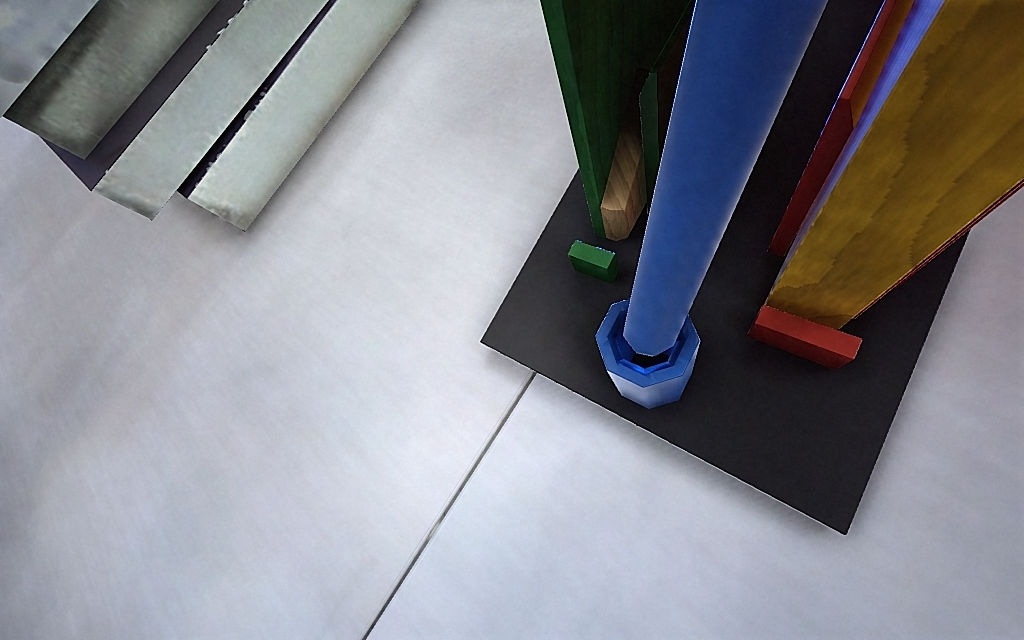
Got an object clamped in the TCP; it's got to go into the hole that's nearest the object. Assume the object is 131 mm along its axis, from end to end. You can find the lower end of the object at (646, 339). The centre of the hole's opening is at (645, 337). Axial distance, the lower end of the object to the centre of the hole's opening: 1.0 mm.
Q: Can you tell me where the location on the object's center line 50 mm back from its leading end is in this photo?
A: (734, 68)

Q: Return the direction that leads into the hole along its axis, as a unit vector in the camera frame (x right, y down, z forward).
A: [0.33, 0.32, 0.89]

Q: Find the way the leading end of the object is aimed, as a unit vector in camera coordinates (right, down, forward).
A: [0.11, 0.53, 0.84]

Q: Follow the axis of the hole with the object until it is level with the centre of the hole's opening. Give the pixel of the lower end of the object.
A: (646, 341)

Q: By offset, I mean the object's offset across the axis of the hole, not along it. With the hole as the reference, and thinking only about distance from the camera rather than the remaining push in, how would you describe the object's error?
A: Closer to the camera than the target

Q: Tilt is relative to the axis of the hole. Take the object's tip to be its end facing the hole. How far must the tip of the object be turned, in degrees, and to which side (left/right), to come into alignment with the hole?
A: 13 degrees, right

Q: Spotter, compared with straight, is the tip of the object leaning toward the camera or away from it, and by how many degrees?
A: Toward the camera, 12°

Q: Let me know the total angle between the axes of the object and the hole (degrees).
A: 17°
